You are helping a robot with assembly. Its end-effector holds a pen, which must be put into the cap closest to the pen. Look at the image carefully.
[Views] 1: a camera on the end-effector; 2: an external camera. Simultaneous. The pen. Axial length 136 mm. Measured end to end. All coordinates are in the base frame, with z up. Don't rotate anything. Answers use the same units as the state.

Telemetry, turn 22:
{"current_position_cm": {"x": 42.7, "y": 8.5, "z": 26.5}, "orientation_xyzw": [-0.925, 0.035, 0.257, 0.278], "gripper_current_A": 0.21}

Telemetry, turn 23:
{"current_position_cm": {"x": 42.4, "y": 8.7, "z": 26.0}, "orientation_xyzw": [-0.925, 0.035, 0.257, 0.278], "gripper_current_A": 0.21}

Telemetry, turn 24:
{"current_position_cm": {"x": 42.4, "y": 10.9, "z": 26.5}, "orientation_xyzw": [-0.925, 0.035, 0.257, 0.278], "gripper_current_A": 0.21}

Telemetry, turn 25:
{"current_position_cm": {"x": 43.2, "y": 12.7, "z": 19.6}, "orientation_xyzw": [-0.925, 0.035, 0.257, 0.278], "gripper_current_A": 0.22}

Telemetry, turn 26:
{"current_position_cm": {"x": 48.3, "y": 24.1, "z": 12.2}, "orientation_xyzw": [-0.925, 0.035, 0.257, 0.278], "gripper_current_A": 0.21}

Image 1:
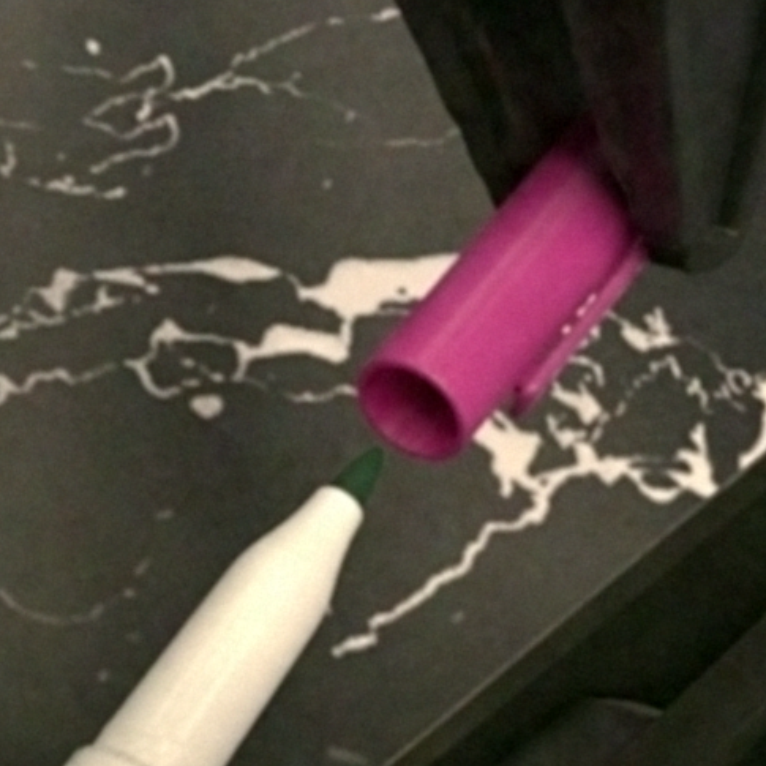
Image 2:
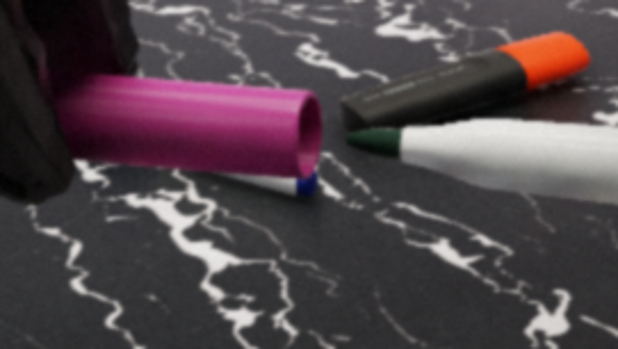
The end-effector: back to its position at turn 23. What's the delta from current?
{"x": -5.9, "y": -15.4, "z": 13.8}
